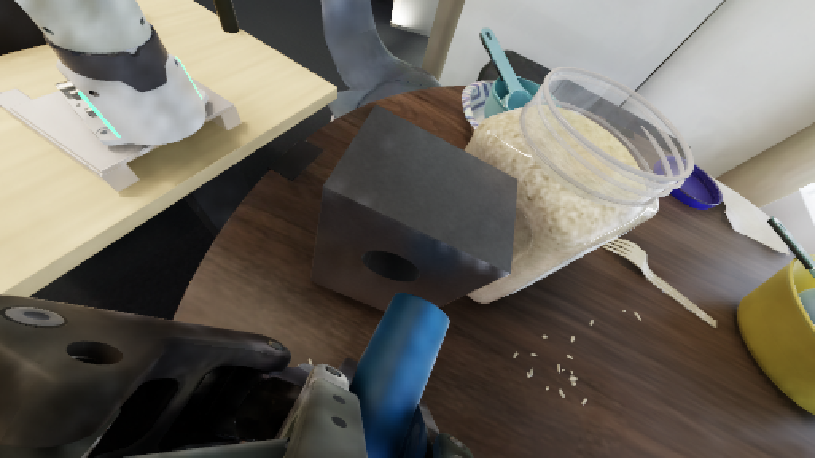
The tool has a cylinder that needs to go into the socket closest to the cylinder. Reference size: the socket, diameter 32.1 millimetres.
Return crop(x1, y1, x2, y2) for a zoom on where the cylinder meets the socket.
crop(300, 128, 630, 458)
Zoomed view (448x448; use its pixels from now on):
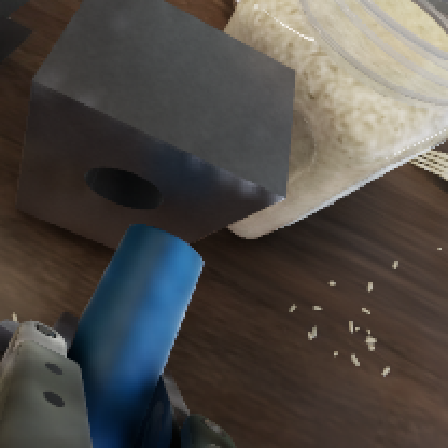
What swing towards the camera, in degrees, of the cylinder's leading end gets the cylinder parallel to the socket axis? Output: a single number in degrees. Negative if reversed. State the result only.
-1
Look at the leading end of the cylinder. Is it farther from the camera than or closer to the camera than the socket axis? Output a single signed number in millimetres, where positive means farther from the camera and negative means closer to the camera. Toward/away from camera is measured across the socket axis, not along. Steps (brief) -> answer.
Leading end at (165,245), socket at (123,189)
Gap along the axis ≈ 15.1 mm
Pushed straight in, it lands at (174,209)
Its miss has a component of 2.6 px farther from the camera
Scale that way ≈ 1.06 px/mm
Offset = 2.6 / 1.06 = 2.5 mm
Final answer: 2.5
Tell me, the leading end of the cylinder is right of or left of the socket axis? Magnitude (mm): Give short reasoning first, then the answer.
Leading end at (165,245), socket at (123,189)
Gap along the axis ≈ 15.1 mm
Pushed straight in, it lands at (174,209)
Its miss has a component of 54.8 px right
Scale that way ≈ 2.55 px/mm
Offset = 54.8 / 2.55 = 21.5 mm
Final answer: 21.5 mm right
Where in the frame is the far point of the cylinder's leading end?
(159,255)
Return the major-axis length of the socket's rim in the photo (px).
83
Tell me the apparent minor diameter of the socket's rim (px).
34
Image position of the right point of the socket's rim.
(162,202)
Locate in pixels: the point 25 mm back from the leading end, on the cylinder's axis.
(134,312)
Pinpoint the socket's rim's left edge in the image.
(84,177)
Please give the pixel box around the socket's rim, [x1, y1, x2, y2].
[84, 167, 163, 209]
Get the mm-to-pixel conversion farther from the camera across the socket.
1.1
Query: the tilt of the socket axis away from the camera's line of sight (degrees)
66
